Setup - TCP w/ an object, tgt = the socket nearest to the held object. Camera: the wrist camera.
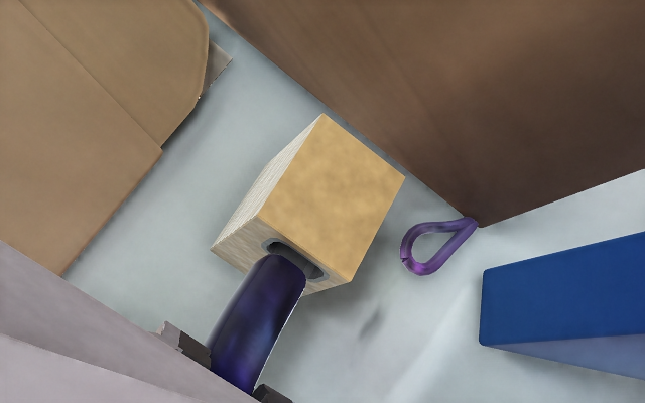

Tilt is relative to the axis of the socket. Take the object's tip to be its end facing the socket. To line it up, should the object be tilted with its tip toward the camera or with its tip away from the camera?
Tilt it 4° with its tip toward the camera.
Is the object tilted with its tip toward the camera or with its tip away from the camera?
It's tilted 4° with its tip away from the camera.
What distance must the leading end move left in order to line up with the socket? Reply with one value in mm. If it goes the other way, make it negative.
-2
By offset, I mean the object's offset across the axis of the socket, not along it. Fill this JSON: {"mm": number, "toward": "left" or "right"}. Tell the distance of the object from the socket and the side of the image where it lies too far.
{"mm": 2, "toward": "left"}
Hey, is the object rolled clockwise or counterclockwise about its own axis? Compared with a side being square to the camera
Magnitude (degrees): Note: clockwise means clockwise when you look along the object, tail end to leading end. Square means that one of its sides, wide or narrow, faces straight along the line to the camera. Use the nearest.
clockwise, 14°
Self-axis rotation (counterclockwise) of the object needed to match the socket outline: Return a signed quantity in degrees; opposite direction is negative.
+1
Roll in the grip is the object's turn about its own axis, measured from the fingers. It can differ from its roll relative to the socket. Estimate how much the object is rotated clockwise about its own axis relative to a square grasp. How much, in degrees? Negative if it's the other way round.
+2
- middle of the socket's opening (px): [294, 260]
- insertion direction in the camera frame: [0.46, -0.77, 0.44]
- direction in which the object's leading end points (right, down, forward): [0.43, -0.75, 0.50]
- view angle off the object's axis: 67°
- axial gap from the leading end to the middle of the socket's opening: 2 mm
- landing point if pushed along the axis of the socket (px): [289, 258]
